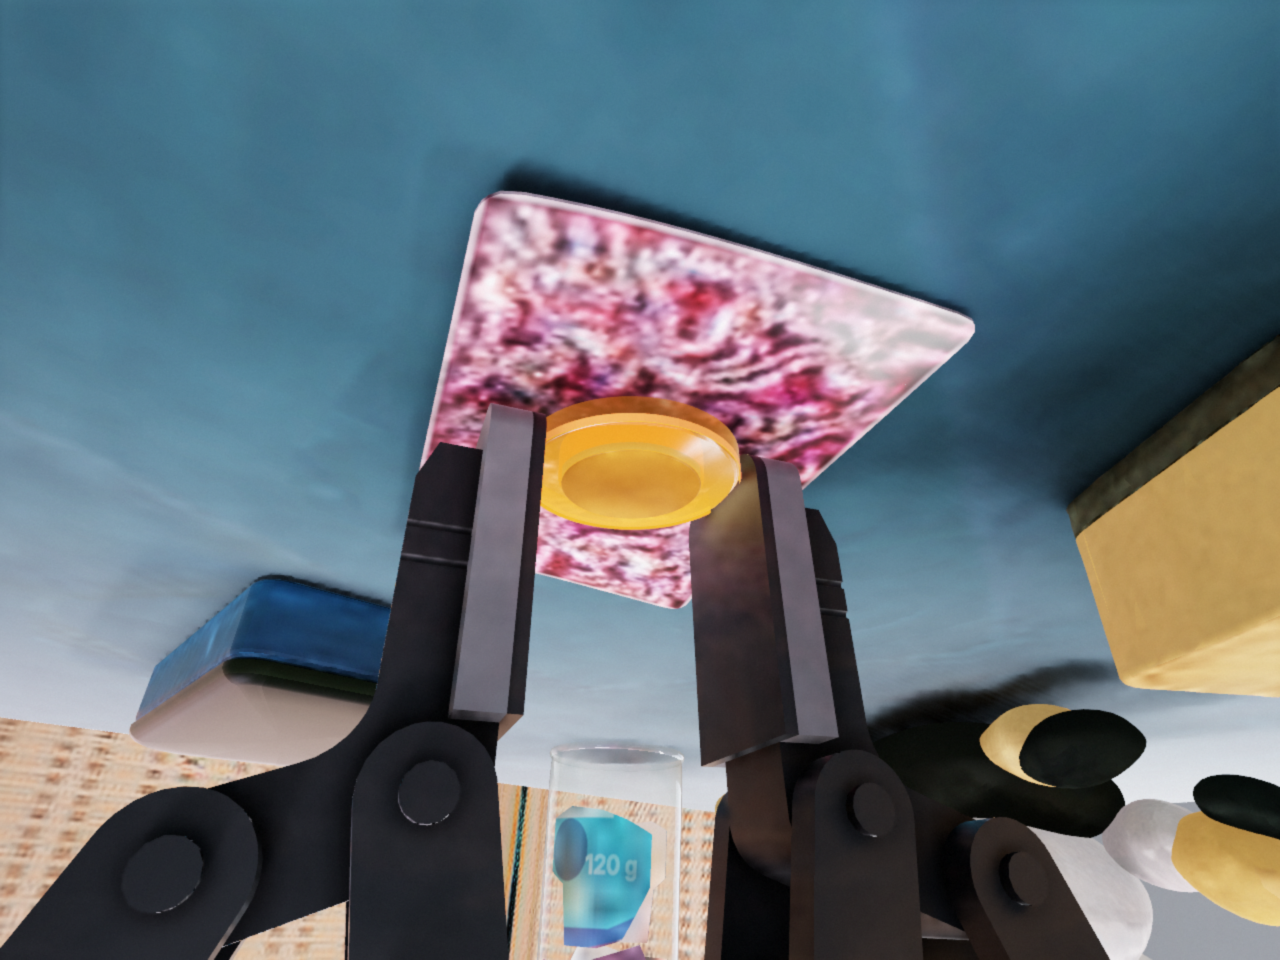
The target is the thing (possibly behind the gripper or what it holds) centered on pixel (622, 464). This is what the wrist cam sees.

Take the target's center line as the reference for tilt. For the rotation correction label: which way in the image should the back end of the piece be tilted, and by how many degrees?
Left, 2°

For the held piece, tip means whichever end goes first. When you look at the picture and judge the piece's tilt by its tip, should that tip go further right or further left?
The tip should go further right.

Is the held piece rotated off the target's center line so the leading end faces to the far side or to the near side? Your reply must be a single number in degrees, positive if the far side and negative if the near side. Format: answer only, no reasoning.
-1

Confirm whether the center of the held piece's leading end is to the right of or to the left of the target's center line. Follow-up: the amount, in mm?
1.3 mm right

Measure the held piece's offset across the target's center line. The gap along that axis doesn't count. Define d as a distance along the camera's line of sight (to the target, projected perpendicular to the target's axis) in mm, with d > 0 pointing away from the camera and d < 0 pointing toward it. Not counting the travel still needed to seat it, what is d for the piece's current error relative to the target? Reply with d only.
-8.4

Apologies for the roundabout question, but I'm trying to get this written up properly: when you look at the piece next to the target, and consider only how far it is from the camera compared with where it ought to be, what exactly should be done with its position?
Move it farther from the camera

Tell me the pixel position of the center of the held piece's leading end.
(631,453)

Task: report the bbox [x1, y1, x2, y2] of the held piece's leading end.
[524, 389, 737, 503]

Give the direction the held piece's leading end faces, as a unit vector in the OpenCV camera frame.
[0.00, -0.87, 0.49]

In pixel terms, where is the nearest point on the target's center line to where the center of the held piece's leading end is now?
(621,483)

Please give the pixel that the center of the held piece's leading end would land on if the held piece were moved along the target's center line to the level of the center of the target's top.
(632,433)
